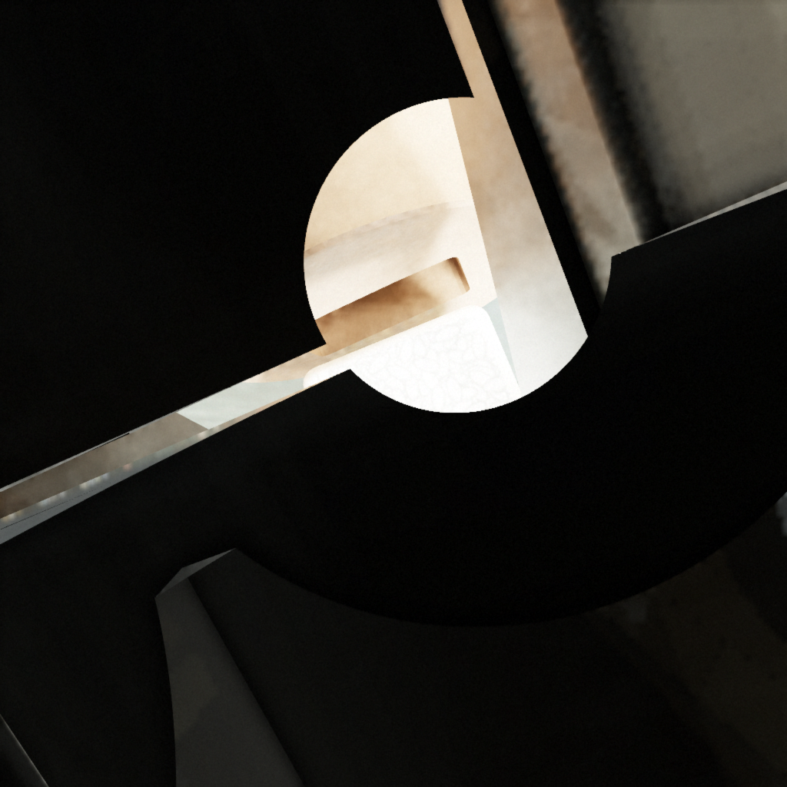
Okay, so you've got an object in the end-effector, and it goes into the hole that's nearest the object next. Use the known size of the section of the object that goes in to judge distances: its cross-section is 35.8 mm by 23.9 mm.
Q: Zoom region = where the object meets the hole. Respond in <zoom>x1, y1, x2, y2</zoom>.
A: <zoom>170, 70, 540, 440</zoom>
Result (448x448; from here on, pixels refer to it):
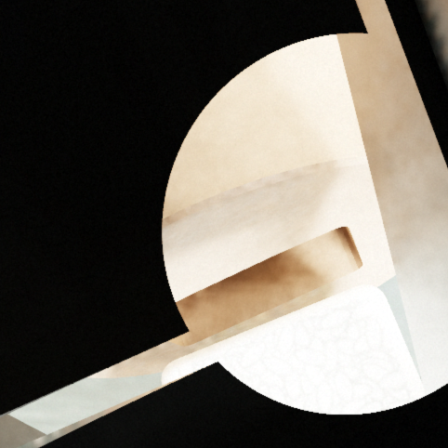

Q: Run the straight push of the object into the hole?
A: No. Twist the object 6° counterclockwise, as seen from its rear end. Then guide it straight in.

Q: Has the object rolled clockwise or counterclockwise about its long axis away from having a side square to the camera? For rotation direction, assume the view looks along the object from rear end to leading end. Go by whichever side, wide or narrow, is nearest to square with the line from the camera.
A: Counterclockwise

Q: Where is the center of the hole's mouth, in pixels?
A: [254, 293]

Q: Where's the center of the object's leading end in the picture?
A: [273, 336]

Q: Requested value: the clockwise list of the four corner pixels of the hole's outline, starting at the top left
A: [125, 325], [346, 221], [364, 267], [185, 347]

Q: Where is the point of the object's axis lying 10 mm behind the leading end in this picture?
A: [295, 392]

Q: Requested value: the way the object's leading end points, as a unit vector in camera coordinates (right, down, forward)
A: [-0.35, -0.92, 0.16]

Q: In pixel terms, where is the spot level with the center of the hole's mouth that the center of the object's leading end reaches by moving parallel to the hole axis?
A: [256, 292]
